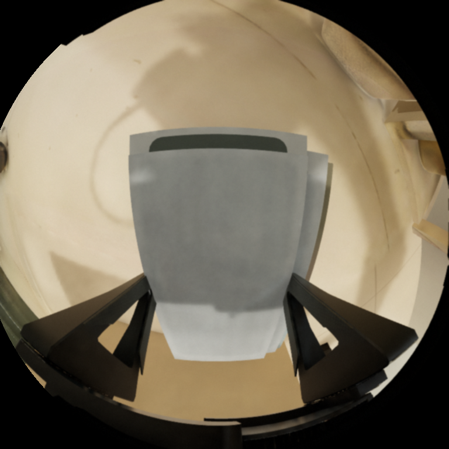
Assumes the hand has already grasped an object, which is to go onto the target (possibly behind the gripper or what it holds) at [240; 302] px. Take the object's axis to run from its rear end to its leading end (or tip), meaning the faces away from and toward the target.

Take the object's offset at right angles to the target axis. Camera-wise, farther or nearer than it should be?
Nearer
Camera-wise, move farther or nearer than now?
Farther
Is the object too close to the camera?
Yes.
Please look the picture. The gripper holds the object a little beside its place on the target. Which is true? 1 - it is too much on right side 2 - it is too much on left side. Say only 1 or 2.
2
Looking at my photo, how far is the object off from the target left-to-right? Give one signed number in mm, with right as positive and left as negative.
-13.3 mm
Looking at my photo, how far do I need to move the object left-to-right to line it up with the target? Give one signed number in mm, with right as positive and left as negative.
+13.3 mm
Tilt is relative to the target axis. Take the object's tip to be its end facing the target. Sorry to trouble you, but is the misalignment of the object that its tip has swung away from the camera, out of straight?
Yes
